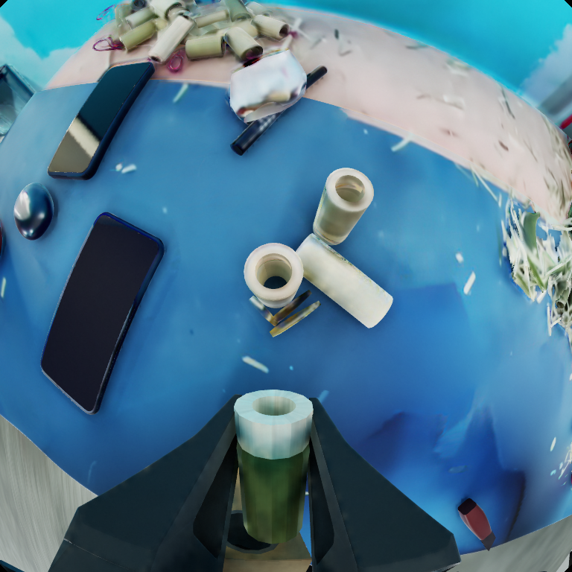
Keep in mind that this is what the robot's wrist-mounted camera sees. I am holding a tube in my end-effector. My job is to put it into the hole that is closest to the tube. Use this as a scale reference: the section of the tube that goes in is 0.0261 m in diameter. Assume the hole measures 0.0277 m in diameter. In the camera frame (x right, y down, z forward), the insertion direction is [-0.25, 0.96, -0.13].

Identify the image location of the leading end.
(273, 522)

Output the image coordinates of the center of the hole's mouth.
(247, 530)

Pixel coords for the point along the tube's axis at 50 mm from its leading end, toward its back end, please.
(273, 438)

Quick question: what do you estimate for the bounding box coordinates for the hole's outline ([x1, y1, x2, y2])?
[218, 512, 275, 550]

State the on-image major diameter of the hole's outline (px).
58 px

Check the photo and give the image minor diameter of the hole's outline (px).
35 px

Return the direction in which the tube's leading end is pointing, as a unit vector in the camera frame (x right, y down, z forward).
[-0.02, 1.00, 0.04]

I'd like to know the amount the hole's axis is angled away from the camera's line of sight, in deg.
46°

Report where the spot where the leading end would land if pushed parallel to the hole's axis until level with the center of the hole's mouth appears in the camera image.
(266, 539)

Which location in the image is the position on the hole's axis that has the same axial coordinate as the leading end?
(253, 513)

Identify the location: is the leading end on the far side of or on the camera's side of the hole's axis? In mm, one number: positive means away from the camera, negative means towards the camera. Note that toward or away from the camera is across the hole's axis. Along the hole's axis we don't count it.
-2

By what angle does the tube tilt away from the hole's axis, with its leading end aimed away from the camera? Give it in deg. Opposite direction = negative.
+12

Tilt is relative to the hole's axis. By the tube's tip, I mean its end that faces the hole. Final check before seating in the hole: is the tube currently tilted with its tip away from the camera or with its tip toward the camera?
It is tilted with its tip 12° away from the camera.
